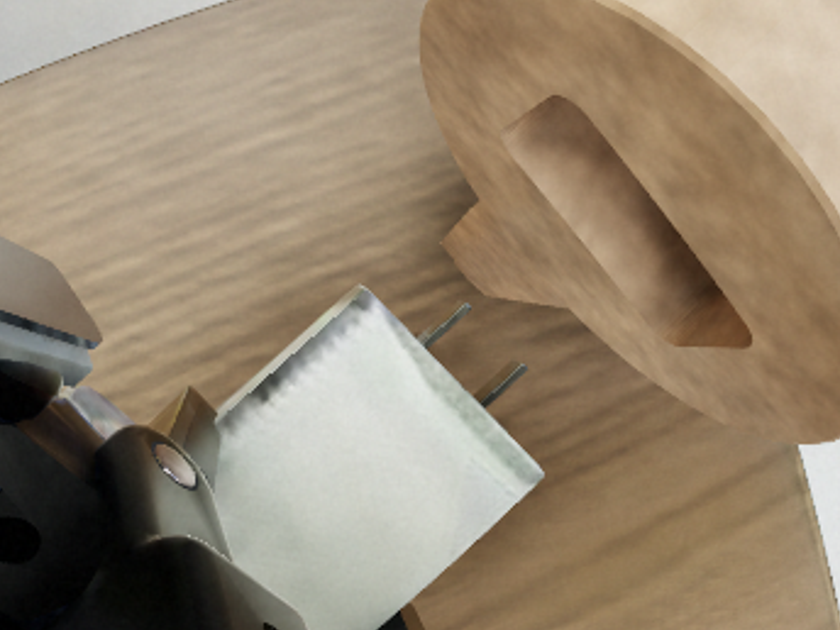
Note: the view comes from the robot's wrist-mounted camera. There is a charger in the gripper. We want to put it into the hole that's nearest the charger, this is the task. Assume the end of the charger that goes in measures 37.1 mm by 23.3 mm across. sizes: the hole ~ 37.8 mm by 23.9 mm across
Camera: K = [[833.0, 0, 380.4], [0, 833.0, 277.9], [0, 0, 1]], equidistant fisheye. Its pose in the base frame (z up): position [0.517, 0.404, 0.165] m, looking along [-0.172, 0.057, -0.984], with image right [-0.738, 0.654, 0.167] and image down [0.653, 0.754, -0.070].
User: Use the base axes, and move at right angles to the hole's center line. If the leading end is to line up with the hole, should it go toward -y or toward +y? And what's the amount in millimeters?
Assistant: -y, 3.1 mm
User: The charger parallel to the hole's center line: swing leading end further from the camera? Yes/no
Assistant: Yes
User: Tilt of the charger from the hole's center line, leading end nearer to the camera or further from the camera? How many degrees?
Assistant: Nearer, 6°
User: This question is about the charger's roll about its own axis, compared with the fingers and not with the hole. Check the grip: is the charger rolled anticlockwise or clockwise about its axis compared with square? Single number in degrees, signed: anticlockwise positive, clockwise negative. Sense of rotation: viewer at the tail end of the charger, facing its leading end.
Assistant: 7
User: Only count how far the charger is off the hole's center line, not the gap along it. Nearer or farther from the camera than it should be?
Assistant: farther
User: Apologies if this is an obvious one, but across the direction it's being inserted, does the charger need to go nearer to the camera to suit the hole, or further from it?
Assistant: nearer
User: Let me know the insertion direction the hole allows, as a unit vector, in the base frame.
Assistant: [-1.00, 0.00, 0.00]
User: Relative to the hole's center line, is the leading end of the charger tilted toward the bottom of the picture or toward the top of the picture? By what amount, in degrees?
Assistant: 0°
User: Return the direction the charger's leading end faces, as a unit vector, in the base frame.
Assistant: [-1.00, -0.02, 0.10]
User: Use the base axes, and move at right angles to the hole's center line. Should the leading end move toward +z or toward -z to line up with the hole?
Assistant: +z
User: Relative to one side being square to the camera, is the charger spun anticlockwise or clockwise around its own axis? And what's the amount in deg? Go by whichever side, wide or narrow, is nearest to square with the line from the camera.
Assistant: Clockwise, 12°
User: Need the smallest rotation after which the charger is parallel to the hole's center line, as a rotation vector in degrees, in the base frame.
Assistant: [0, -6, -1]
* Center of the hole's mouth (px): (622, 233)
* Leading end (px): (494, 333)
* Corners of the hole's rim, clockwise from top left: (494, 135), (563, 86), (763, 349), (663, 345)
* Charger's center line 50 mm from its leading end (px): (244, 560)
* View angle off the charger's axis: 83°
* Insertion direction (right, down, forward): [0.74, -0.65, 0.17]
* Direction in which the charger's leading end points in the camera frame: [0.74, -0.67, 0.07]
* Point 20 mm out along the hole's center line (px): (508, 343)
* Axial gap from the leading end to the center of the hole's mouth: 14.5 mm
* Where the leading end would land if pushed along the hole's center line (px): (561, 269)
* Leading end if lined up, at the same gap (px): (541, 312)
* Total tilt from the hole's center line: 6°
